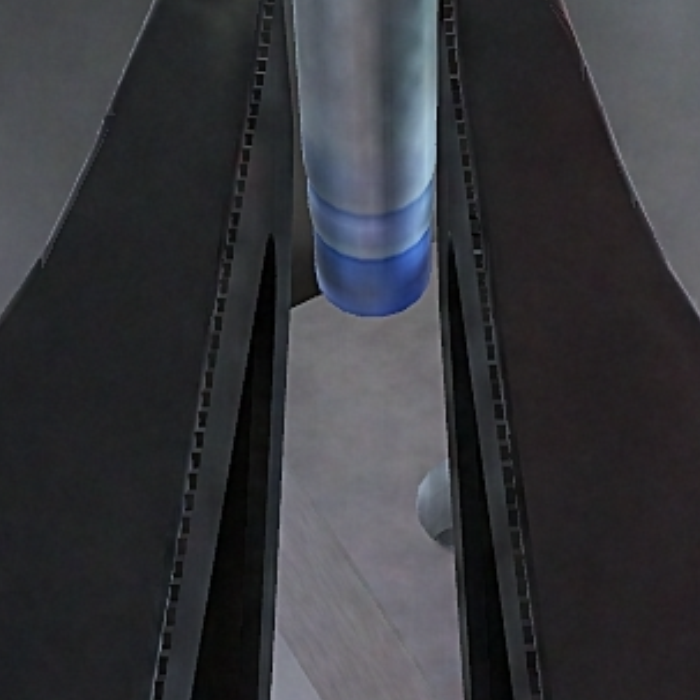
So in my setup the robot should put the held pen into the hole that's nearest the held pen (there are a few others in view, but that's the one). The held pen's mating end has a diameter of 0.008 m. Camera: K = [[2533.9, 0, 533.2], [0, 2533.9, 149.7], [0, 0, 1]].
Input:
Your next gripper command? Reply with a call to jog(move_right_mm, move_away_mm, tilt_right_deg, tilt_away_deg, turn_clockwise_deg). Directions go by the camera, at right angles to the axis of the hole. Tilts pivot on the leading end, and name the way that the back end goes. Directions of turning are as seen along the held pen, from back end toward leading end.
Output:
jog(7.2, 4.5, 0, 0, 0)
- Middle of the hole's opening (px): (475, 503)
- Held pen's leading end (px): (373, 275)
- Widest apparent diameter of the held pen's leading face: 113 px
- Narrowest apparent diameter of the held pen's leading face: 91 px
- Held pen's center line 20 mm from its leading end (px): (367, 76)
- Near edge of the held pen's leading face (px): (373, 322)
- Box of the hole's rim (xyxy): [415, 453, 535, 554]
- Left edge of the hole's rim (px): (415, 503)
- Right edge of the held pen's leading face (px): (431, 275)
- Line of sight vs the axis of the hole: 32°
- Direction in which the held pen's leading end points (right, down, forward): [-0.03, 0.64, 0.77]
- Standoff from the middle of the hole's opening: 35.2 mm
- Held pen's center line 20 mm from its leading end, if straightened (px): (367, 74)
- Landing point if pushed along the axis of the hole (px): (381, 553)
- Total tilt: 0°
